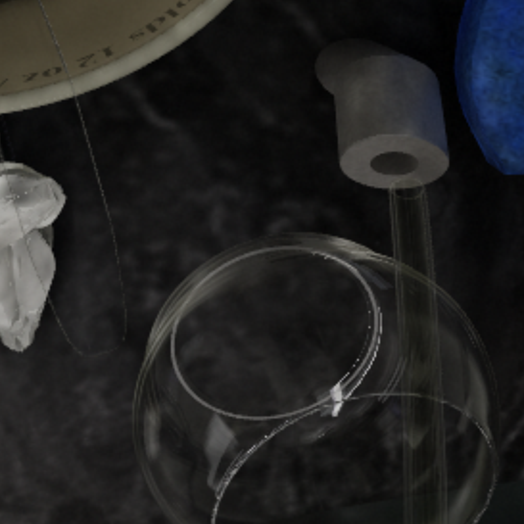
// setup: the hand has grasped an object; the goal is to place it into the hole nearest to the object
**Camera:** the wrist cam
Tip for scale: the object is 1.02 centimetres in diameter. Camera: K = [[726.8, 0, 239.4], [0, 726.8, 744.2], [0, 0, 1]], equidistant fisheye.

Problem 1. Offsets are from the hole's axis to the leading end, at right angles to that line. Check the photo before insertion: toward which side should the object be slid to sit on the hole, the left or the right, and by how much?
The left, 2.8 mm

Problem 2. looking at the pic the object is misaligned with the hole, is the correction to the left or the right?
to the left

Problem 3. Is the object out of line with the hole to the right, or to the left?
right

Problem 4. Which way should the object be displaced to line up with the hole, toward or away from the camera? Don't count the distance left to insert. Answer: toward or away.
away

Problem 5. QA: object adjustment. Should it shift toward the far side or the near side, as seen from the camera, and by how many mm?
Far side, 2.3 mm

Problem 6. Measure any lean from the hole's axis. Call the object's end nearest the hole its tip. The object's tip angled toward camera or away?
away
